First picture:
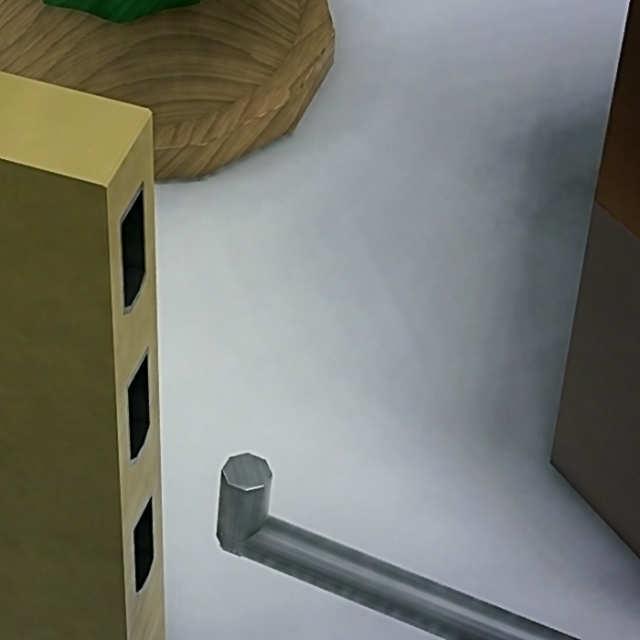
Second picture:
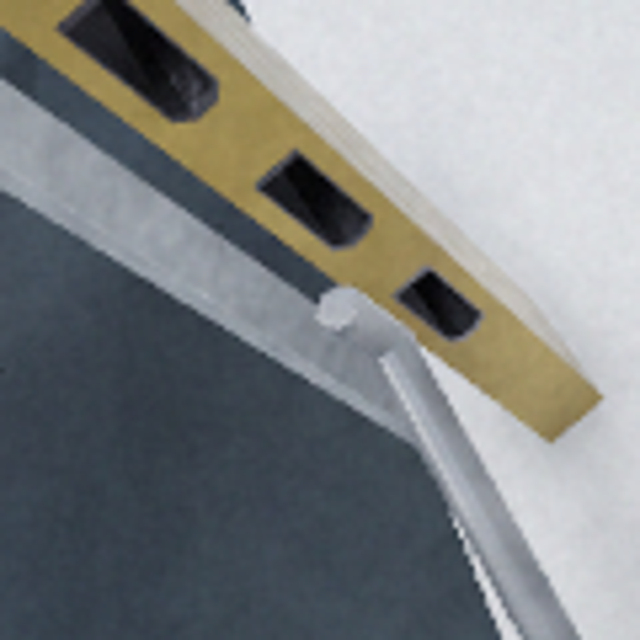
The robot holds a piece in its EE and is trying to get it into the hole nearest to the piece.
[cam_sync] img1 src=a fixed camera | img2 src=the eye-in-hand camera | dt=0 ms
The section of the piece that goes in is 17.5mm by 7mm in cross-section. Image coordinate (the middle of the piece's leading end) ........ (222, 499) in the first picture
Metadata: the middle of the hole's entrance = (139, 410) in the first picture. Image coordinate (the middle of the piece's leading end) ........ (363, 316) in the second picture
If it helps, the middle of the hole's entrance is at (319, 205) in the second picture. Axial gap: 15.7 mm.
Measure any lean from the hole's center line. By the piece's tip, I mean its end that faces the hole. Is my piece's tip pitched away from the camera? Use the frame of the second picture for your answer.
No.
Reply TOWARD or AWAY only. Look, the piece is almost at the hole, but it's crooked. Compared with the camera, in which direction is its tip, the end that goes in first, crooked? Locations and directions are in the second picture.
TOWARD
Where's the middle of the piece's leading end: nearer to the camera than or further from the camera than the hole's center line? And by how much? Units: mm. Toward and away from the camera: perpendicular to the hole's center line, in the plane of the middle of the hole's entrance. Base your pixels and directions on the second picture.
9 mm further
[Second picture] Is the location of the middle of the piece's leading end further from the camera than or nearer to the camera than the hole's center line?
Further
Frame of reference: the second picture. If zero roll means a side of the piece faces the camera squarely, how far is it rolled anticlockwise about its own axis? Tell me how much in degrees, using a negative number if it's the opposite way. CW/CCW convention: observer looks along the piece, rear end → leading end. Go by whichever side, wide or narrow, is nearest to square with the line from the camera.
+18
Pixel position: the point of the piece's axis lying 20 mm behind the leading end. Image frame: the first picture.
(345, 548)
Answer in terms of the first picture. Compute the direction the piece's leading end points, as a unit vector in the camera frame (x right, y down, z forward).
[-0.89, -0.33, 0.31]
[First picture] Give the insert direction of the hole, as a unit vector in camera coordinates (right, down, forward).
[-0.92, -0.25, 0.30]
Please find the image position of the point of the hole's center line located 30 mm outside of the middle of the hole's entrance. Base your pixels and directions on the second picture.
(400, 329)
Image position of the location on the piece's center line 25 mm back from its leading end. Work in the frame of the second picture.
(427, 434)
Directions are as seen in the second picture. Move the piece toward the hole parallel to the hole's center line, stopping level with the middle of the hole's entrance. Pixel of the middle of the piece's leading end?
(323, 254)
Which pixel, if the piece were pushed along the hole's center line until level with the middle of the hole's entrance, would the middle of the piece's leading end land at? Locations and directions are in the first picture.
(126, 469)
